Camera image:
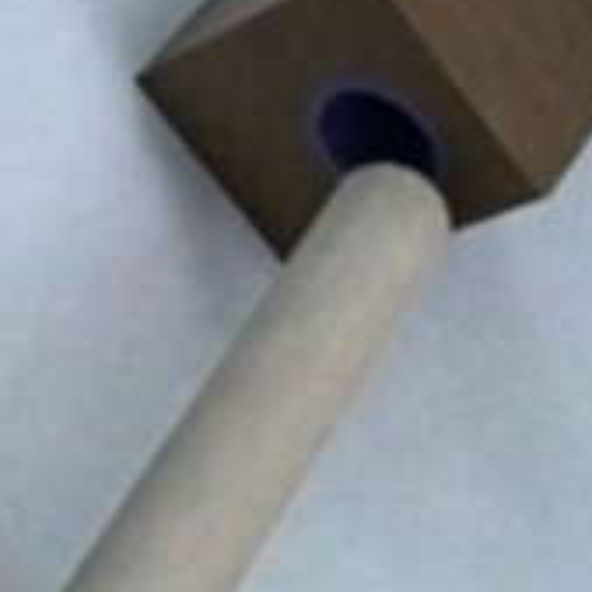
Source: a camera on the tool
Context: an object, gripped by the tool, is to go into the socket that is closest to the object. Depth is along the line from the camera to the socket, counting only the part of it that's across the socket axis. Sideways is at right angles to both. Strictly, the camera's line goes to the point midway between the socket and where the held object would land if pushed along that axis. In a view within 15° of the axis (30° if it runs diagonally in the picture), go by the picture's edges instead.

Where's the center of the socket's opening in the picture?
(376, 144)
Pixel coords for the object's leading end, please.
(398, 207)
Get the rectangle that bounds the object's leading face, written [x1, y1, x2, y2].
[343, 158, 453, 255]
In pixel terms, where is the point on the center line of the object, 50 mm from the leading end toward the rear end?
(235, 459)
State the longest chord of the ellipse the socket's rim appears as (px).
131 px
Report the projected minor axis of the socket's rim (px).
87 px
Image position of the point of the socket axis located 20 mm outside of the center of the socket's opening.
(301, 240)
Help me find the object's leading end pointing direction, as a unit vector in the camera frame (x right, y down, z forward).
[0.41, -0.63, 0.66]
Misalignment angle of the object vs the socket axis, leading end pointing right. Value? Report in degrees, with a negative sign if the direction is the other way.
-3
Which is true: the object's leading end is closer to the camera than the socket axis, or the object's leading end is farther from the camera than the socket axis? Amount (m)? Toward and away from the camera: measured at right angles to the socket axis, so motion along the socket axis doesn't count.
farther, 0.001 m
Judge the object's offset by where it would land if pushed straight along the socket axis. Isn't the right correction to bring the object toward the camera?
Yes
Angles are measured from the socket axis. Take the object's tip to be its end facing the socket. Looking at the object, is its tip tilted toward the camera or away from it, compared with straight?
away
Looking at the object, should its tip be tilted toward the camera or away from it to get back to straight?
toward
